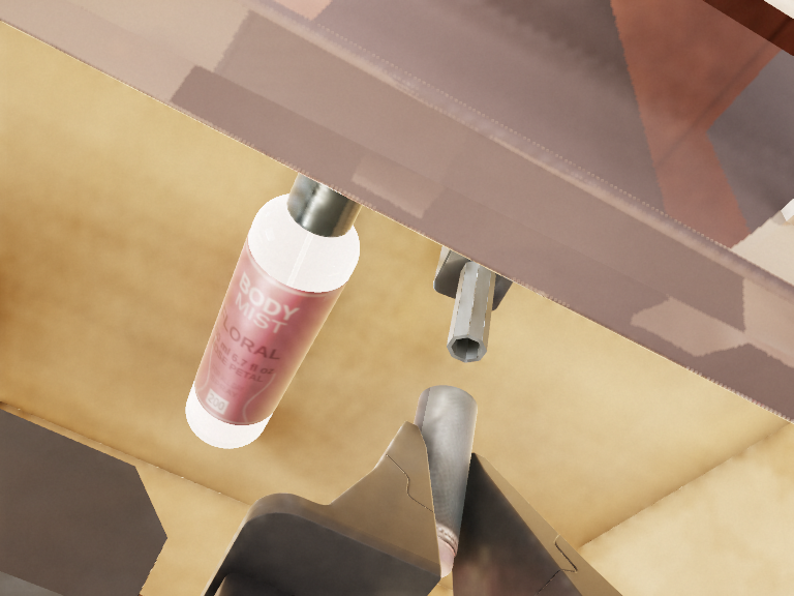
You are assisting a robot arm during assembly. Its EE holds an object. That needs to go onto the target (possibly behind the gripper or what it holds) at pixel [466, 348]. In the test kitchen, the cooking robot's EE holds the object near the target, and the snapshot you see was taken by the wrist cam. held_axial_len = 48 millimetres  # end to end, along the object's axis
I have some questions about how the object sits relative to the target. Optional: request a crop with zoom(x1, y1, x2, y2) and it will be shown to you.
zoom(290, 240, 590, 540)
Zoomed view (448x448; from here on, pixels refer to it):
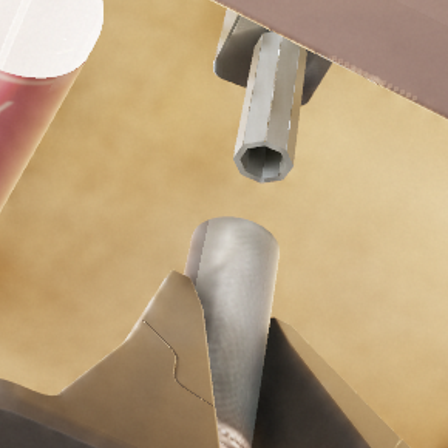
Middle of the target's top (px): (263, 162)
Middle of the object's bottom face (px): (235, 246)
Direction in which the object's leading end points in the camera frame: [0.20, -0.65, 0.73]
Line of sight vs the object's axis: 52°

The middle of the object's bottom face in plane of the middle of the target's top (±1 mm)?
No
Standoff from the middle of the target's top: 25 mm
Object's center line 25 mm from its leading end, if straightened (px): (215, 358)
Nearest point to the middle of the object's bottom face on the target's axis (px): (248, 254)
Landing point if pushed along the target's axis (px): (250, 154)

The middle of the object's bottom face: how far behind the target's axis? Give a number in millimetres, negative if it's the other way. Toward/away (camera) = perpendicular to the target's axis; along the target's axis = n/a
-2

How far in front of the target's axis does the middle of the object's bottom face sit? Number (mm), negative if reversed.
2
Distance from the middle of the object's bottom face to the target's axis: 3 mm
